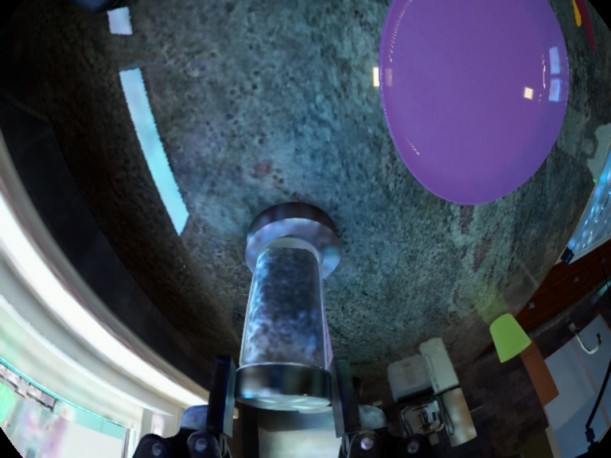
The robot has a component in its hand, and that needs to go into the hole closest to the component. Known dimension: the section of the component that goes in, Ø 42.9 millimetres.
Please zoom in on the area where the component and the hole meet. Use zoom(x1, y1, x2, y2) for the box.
zoom(140, 170, 410, 440)
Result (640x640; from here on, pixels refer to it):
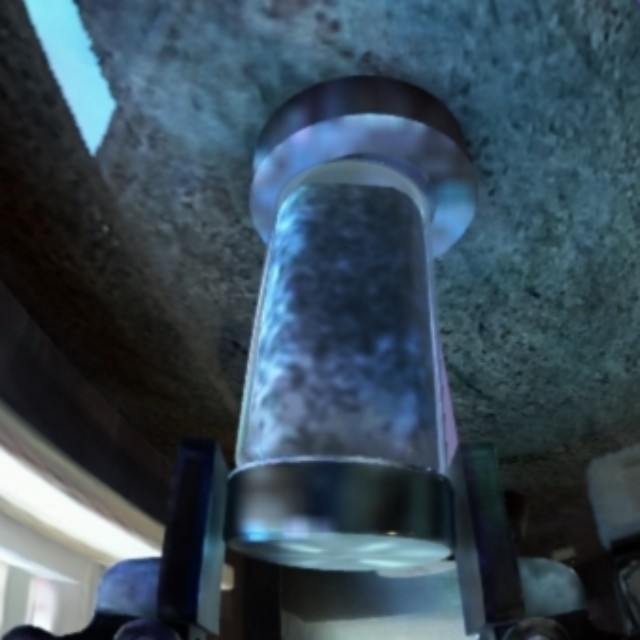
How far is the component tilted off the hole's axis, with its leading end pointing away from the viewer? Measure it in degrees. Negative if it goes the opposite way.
-1.5
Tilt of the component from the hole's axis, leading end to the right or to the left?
Right
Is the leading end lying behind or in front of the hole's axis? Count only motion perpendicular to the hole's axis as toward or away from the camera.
In front
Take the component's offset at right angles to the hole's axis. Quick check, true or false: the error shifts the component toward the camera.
True
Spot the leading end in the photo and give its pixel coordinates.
(351, 210)
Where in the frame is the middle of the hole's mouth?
(364, 209)
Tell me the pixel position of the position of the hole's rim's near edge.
(361, 153)
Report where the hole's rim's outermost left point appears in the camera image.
(292, 214)
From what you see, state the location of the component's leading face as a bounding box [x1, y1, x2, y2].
[277, 154, 426, 257]
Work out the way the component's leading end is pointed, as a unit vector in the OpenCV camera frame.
[-0.01, -0.64, 0.77]
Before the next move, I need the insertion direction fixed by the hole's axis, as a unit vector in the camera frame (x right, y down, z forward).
[-0.10, -0.62, 0.78]
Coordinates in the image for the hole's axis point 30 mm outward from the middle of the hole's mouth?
(372, 286)
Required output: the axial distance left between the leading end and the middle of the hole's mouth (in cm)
1.29
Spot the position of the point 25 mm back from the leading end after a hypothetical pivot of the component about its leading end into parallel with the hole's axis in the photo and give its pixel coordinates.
(356, 281)
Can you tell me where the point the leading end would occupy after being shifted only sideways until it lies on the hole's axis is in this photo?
(367, 240)
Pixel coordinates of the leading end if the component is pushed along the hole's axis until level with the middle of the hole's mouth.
(349, 179)
